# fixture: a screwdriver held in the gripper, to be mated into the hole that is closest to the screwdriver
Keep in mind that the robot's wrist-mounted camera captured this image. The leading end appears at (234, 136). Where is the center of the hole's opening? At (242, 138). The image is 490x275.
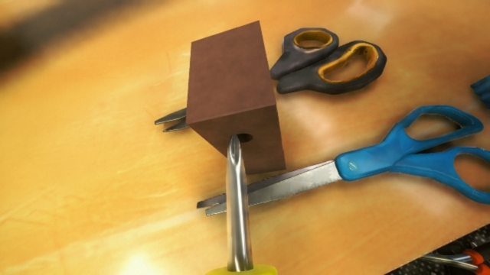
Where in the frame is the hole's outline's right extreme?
(253, 137)

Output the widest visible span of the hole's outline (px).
21 px

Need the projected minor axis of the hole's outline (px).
9 px

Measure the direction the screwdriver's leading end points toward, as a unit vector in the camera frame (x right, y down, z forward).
[-0.07, -0.87, 0.49]

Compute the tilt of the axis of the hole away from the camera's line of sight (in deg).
65 deg

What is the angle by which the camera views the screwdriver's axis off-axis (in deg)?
60 deg

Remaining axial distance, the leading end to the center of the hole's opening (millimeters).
0.9 mm

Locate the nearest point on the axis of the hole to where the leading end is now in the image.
(242, 140)

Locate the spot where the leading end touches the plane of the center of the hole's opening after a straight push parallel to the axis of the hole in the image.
(234, 134)

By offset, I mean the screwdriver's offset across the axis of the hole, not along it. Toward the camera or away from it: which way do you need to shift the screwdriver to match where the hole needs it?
Away

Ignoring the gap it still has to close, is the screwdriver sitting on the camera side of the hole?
Yes

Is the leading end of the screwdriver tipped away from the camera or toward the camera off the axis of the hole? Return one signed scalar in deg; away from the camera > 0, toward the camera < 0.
4

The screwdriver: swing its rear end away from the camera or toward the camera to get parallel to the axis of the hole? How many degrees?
Away, 4 deg

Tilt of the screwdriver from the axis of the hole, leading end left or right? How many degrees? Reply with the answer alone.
Right, 1 deg
